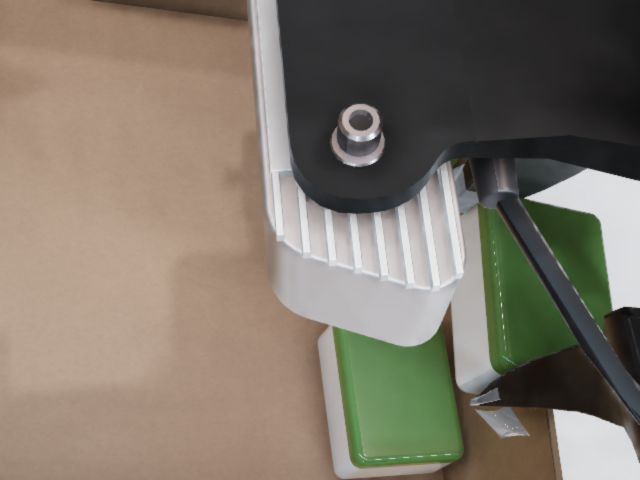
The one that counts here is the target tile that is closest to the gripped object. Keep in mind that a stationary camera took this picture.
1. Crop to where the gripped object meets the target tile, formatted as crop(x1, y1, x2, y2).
crop(190, 90, 580, 480)
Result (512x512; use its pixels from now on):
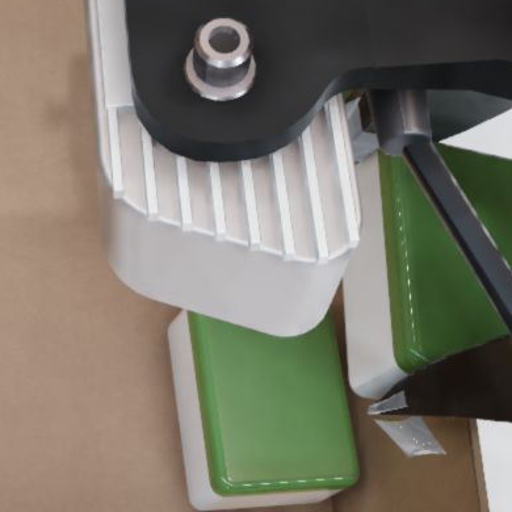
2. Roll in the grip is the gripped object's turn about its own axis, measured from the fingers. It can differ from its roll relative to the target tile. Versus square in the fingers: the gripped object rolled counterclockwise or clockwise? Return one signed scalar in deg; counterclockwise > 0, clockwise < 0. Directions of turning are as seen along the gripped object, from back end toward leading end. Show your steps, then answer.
Across its leading end, its midline runs from (403, 193) to (422, 408)
Square in the fingers, that would run from (394, 191) to (432, 408)
So it's rolled about 6° clockwise
=> -6
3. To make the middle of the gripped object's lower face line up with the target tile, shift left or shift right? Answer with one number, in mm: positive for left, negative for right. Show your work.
Leading end at (412, 296), target tile at (278, 385)
Gap along the axis ≈ 45.2 mm
Pushed straight on, it lands at (318, 366)
Its miss has a component of 41.7 px right
Scale that way ≈ 4.31 px/mm
Offset = 41.7 / 4.31 = 9.7 mm
=> 9.7
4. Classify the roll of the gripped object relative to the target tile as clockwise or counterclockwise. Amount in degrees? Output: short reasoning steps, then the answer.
Across its leading end, its midline runs from (403, 193) to (422, 408)
Matched to the target tile, that would run from (392, 191) to (434, 408)
So it's rolled about 7° clockwise
=> clockwise, 7 degrees
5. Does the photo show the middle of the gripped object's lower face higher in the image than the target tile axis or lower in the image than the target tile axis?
higher
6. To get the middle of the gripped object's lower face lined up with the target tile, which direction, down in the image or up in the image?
down
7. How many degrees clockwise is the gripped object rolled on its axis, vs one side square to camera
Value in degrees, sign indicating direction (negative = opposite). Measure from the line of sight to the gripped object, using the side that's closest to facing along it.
34
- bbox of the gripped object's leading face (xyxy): [331, 178, 496, 418]
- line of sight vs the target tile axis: 28 degrees
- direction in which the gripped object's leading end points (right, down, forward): [-0.40, 0.40, 0.83]
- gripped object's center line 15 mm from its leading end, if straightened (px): (451, 268)
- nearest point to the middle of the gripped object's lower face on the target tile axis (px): (367, 317)
